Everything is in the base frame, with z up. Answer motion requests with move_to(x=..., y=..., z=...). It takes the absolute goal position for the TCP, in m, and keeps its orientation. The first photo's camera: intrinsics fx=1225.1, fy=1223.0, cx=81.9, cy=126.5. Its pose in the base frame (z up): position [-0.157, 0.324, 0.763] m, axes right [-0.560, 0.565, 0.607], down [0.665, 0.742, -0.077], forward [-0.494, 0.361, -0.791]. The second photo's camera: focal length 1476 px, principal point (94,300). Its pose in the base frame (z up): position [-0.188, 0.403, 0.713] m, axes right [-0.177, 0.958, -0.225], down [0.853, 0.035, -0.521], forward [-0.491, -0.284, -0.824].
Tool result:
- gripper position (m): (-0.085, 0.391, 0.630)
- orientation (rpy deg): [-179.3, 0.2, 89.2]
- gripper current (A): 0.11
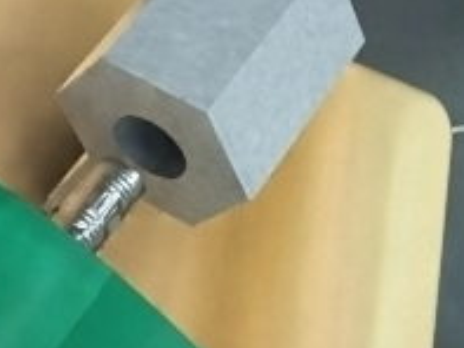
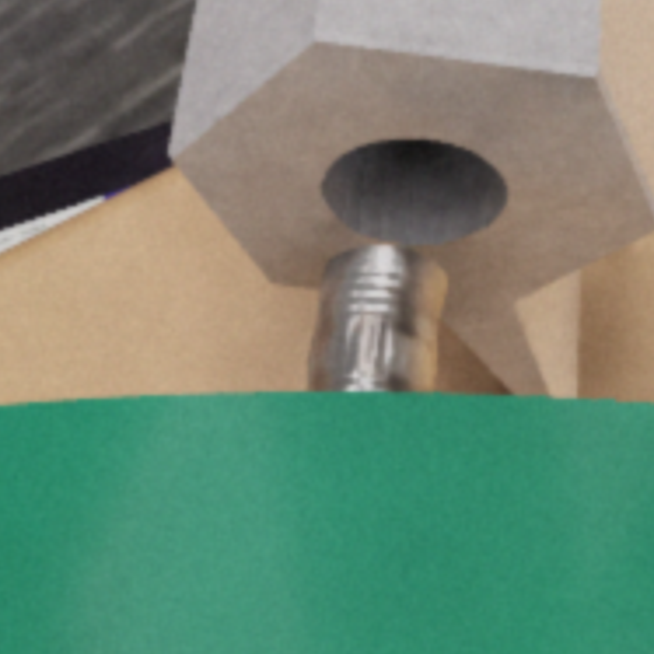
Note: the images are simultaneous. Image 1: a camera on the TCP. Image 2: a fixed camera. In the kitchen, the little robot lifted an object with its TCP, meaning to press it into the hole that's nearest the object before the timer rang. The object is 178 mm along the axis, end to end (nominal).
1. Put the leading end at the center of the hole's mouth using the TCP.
move_to(x=-0.093, y=0.392, z=0.629)

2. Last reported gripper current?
0.11 A
